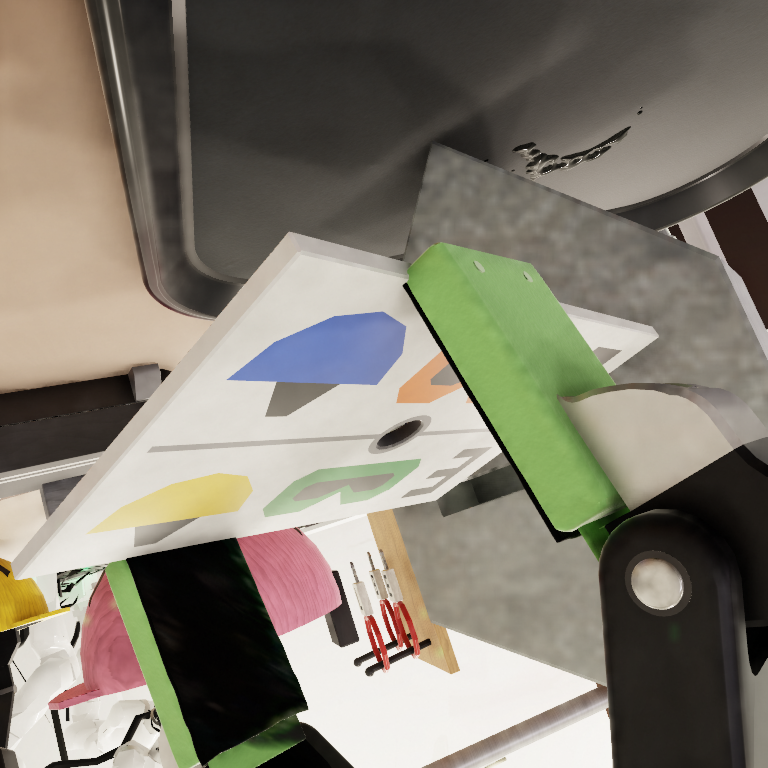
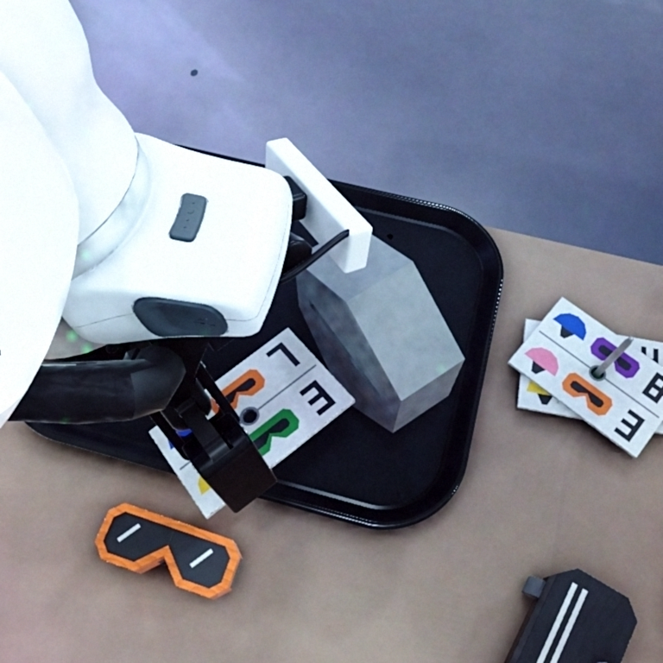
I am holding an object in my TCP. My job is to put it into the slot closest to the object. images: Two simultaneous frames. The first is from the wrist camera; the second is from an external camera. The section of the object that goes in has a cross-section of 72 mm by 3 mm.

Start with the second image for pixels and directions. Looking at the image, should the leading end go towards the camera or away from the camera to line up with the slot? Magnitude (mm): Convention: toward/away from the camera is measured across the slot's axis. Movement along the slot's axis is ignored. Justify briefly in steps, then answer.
The second image: leading end at [320, 363], slot at [343, 348]
The first image: leading end at [533, 422], slot at [557, 460]
Let g be the gap along the axis, d the offset away from the second image's camera, and s the offset downward in the second image
s ≈ 0.1 mm
In the second image it looks 17.4 mm out along the axis: 0.97 g + 0.23 d = 17.4
In the first image it looks -10.7 mm across the axis (down is positive): -0.96 d - 0.28 s = -10.7
Solving: g = 15.3 mm, d = 11.1 mm
Final answer: 11.1 mm towards
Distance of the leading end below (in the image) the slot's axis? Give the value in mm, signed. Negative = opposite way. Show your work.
Leading end at [320, 363], slot at [343, 348]
Gap along the axis ≈ 15.3 mm
Pushed straight in, it lands at [340, 350]
Its miss has a component of 0.2 px down in the image
Scale that way ≈ 1.6 px/mm
Offset = 0.2 / 1.6 = 0.1 mm
Final answer: 0.1
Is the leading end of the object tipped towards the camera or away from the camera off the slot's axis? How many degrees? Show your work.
If it were straight, the object would be seen about 79° from end-on
It's seen about 81° from end-on
Its tail end leans 81 - 79 = 2° away from the camera, so its leading end points towards the camera
Final answer: 2° towards
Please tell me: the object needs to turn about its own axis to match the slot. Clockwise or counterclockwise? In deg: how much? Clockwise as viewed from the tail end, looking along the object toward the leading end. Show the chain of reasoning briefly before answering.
Across its leading end, its midline runs from [288, 328] to [354, 400]
Matched to the slot, that would run from [286, 323] to [356, 405]
So it's rolled about 13° counterclockwise
Final answer: 13° clockwise
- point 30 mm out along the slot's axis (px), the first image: [512, 474]
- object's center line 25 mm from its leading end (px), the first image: [480, 424]
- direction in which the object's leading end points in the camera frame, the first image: [0.62, 0.02, 0.78]
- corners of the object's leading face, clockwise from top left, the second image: [288, 327], [354, 399], [355, 401], [289, 330]
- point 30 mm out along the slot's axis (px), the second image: [303, 373]
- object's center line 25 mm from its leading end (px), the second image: [288, 387]
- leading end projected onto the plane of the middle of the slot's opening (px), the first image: [554, 418]
